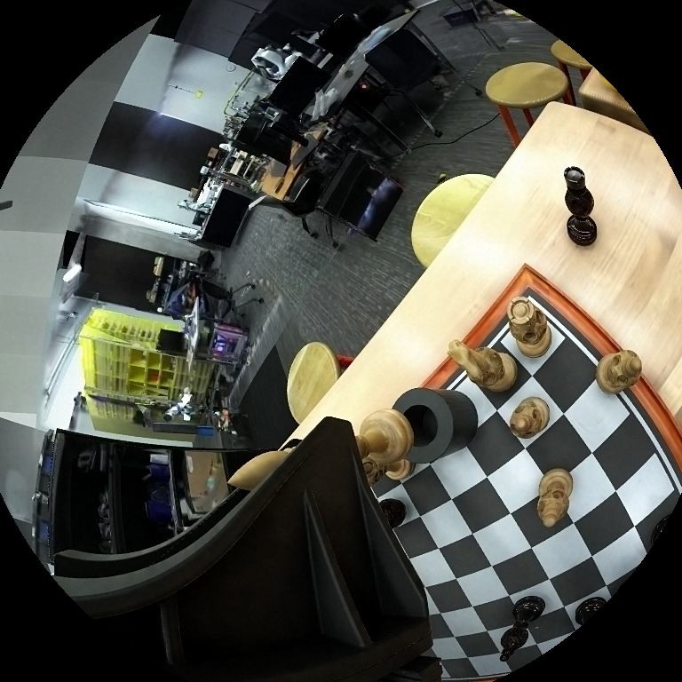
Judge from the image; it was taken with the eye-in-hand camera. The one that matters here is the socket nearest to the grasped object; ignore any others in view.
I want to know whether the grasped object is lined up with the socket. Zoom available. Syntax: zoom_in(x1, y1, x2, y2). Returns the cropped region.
zoom_in(120, 310, 490, 680)
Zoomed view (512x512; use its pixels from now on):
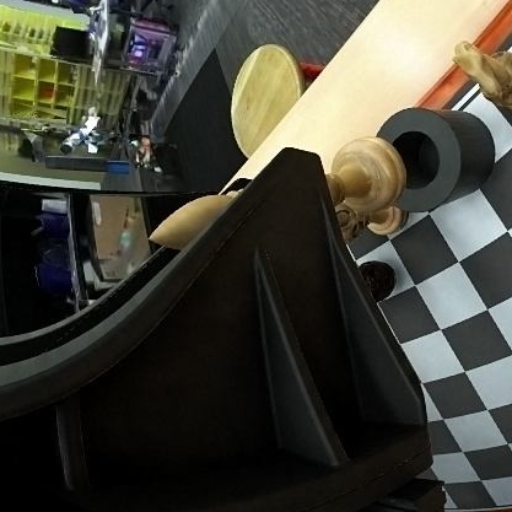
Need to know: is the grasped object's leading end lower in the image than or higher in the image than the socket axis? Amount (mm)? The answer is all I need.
lower, 3.1 mm
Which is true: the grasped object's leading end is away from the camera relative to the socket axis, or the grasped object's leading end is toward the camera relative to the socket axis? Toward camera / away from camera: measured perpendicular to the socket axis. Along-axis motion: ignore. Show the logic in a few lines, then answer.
Leading end at (373, 172), socket at (412, 160)
Gap along the axis ≈ 48.8 mm
Pushed straight in, it lands at (433, 163)
Its miss has a component of 20.0 px toward the camera
Scale that way ≈ 1.68 px/mm
Offset = 20.0 / 1.68 = 11.9 mm
Final answer: toward
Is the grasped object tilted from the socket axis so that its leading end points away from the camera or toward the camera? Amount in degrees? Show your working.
If it were straight, the grasped object would be seen about 38° from end-on
It's seen about 36° from end-on
Its back end leans 38 - 36 = 2° toward the camera, so its leading end points away from the camera
Final answer: away, 2°
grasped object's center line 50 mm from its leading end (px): (277, 208)
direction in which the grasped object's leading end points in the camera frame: [0.69, 0.06, 0.72]
